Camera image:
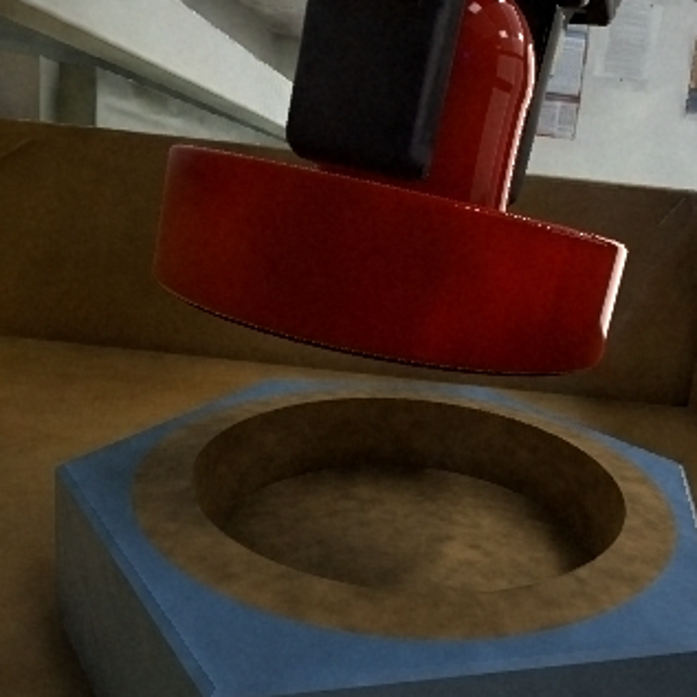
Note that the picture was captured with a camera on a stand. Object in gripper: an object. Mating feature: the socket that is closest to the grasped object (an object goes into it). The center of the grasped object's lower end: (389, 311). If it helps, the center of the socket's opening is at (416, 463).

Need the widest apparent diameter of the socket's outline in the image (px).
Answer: 435
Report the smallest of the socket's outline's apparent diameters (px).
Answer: 192
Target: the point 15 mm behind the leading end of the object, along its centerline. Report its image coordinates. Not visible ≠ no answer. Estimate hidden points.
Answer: (405, 227)
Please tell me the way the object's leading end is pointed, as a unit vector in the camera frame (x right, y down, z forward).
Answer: [-0.21, 0.96, 0.16]
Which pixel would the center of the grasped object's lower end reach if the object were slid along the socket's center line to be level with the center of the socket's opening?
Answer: (374, 458)
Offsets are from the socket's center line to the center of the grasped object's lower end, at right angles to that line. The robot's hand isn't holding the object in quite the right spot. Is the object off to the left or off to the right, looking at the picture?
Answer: It's off to the left.
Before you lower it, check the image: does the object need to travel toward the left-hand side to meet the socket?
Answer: No
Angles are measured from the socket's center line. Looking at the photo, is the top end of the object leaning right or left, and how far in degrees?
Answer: Right, 5°
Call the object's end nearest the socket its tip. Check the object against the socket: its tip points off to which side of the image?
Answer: Left
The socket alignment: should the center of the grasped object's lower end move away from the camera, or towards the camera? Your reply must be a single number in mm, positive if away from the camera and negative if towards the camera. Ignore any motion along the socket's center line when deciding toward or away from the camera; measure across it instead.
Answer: -0.7
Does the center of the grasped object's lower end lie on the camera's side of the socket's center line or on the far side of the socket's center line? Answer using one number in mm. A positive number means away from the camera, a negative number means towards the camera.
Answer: 0.7
